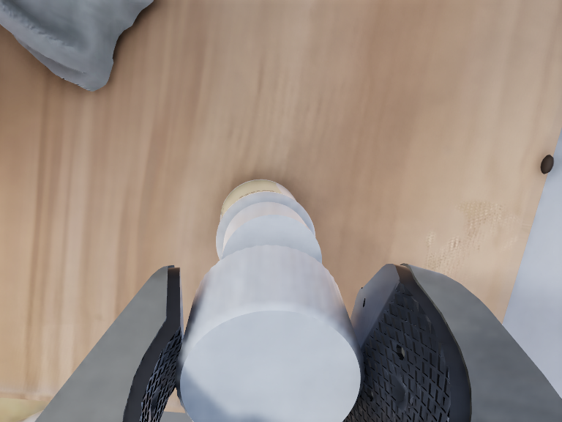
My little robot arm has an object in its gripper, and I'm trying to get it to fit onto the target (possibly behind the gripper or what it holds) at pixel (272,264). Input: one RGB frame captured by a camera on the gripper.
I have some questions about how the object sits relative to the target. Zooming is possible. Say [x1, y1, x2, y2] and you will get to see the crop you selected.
[150, 102, 470, 422]
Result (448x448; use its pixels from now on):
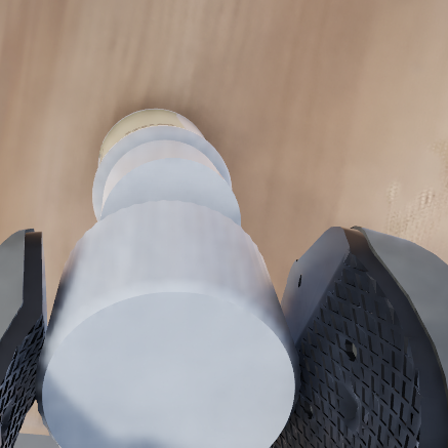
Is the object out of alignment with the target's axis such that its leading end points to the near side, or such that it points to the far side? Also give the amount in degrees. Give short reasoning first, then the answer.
If it were straight, the object would be seen about 26° from end-on
It's seen about 35° from end-on
Its back end leans 35 - 26 = 9° to the far side, so its leading end points to the near side
Answer: 9° to the near side
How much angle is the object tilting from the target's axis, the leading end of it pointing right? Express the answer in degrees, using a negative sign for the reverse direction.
4
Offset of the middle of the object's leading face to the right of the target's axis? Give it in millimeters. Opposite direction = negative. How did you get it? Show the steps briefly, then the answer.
Leading end at [165, 294], target at [171, 227]
Gap along the axis ≈ 29.0 mm
Pushed straight on, it lands at [155, 237]
Its miss has a component of 17.7 px left
Scale that way ≈ 4.43 px/mm
Offset = 17.7 / 4.43 = 4.0 mm
Answer: -4.0
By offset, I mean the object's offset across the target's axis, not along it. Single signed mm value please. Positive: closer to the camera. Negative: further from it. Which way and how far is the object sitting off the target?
-1.5
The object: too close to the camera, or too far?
Too far
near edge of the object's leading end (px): [143, 202]
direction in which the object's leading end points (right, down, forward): [-0.06, -0.35, 0.94]
